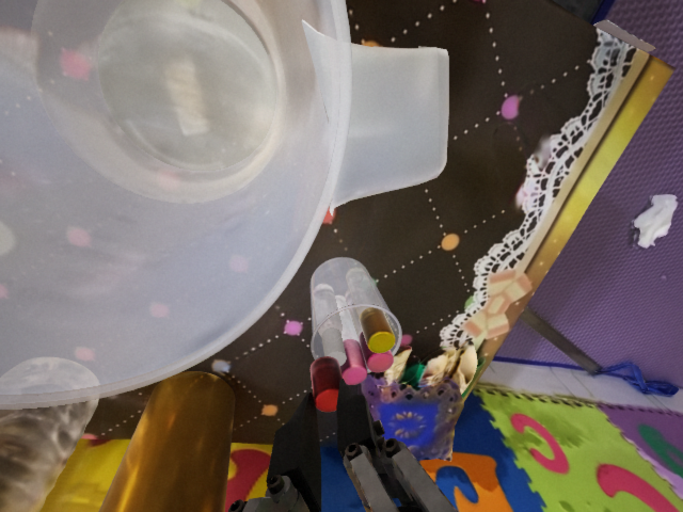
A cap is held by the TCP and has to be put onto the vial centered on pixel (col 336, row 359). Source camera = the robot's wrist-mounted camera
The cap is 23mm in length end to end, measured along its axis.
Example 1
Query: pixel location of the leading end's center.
(324, 367)

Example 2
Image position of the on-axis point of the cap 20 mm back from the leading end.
(330, 396)

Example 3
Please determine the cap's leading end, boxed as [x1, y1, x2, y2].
[310, 356, 339, 378]

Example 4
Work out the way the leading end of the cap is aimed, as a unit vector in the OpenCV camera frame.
[-0.17, -0.46, 0.87]

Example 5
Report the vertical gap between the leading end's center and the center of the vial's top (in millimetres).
6.4 mm

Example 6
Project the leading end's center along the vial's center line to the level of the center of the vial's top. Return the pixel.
(323, 359)

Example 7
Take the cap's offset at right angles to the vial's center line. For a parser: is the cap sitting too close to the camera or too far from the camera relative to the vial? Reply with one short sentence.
It is too close to the camera.

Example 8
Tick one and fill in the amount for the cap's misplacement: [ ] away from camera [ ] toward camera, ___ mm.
Toward camera, 2.3 mm

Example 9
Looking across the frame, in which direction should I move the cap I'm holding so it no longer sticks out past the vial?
To the right.

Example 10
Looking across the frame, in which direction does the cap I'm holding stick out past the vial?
To the left.
